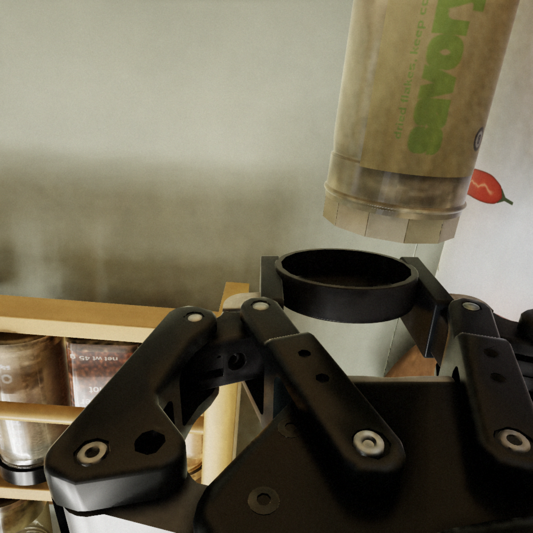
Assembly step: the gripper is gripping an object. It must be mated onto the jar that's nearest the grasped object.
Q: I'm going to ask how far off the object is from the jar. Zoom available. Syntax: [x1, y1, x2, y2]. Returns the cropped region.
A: [160, 160, 470, 470]
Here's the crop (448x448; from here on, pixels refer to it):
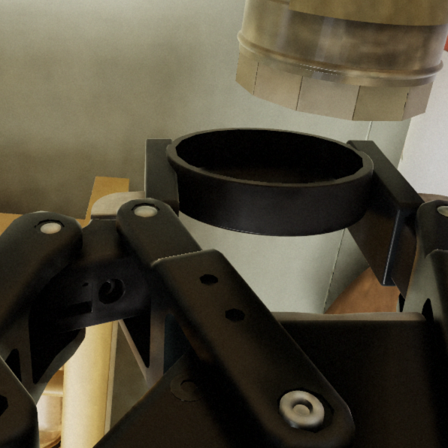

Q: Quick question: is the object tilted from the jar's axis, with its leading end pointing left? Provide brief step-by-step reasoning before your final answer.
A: Leading end at (267, 152)
10 mm back along its center line: (264, 190)
If it were straight, that would be at (261, 188)
The difference has a component of 3.6 px right
At about 4.01 px/mm, that's 3.6 / 4.01 = 0.9 mm
Its rear end leans asin(0.9 / 10) = 5° that way, so its leading end points left
Answer: yes

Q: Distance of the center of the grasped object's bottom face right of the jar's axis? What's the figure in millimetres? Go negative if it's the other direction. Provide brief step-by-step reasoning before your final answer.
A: Leading end at (267, 152), jar at (328, 89)
Gap along the axis ≈ 17.3 mm
Pushed straight on, it lands at (279, 85)
Its miss has a component of 49.0 px left
Scale that way ≈ 4.3 px/mm
Offset = 49.0 / 4.3 = 11.4 mm
Answer: -11.4

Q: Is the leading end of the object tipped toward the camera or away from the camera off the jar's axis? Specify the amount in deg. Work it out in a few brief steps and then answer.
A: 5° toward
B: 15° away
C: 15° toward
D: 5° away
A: Leading end at (267, 152)
10 mm back along its center line: (264, 190)
If it were straight, that would be at (261, 188)
The difference has a component of 1.3 px toward the camera
At about 1.63 px/mm, that's 1.3 / 1.63 = 0.8 mm
Its rear end leans asin(0.8 / 10) = 5° that way, so its leading end points away from the camera
Answer: D
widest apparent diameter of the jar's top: 190 px
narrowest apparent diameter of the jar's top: 47 px
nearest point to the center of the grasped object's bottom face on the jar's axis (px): (314, 156)
